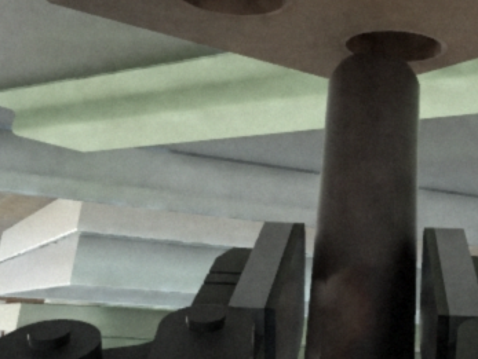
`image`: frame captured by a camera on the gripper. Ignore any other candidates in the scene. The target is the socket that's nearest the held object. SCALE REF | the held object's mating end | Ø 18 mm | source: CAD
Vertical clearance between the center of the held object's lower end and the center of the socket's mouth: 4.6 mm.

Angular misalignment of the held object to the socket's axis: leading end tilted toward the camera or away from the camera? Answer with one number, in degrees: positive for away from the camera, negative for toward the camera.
+15
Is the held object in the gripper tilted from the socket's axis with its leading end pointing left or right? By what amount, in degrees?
0°
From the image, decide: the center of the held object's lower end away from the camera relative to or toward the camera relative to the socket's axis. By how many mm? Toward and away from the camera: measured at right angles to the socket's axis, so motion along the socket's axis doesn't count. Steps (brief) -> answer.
Leading end at (374, 72), socket at (394, 47)
Gap along the axis ≈ 4.6 mm
Pushed straight in, it lands at (375, 49)
Its miss has a component of 3.7 px away from the camera
Scale that way ≈ 1.6 px/mm
Offset = 3.7 / 1.6 = 2.3 mm
Answer: 2.3 mm away
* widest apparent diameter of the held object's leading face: 83 px
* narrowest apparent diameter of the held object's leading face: 44 px
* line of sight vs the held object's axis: 58°
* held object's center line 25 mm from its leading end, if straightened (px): (368, 197)
